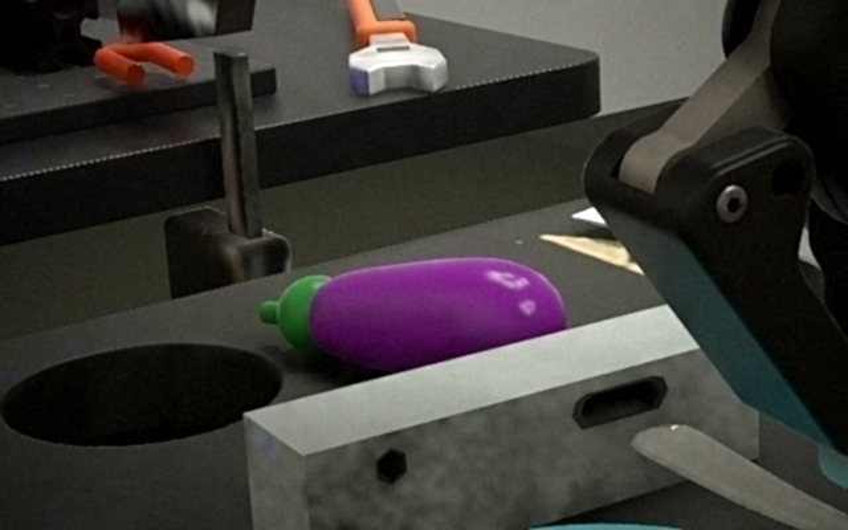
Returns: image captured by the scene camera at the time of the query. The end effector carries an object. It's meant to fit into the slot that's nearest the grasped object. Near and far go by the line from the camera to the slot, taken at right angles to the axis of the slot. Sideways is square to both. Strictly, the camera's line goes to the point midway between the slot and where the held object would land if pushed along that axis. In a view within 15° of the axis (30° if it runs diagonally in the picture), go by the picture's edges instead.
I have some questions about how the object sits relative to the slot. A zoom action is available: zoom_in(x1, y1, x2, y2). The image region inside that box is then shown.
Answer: zoom_in(530, 230, 830, 530)
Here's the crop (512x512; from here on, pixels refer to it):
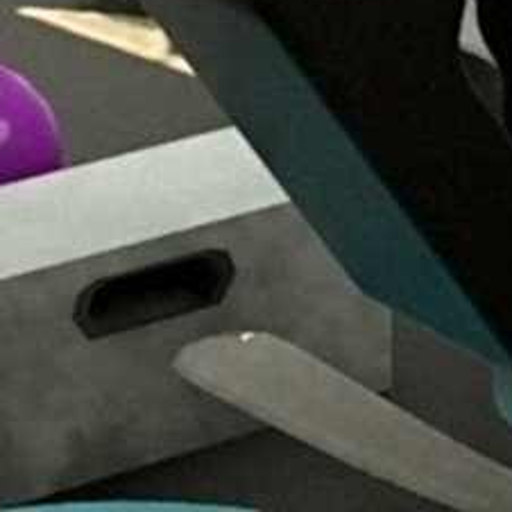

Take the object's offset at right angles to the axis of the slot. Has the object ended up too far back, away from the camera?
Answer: Yes

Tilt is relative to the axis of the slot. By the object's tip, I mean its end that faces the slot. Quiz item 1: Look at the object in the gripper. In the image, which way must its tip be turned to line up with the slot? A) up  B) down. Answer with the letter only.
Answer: B
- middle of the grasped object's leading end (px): [207, 343]
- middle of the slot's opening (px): [154, 293]
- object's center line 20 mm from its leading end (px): [306, 400]
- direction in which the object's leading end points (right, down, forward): [-0.48, -0.26, 0.84]
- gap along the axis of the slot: 10.6 mm
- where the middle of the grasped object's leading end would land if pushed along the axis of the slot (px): [156, 317]
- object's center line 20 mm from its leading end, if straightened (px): [309, 395]
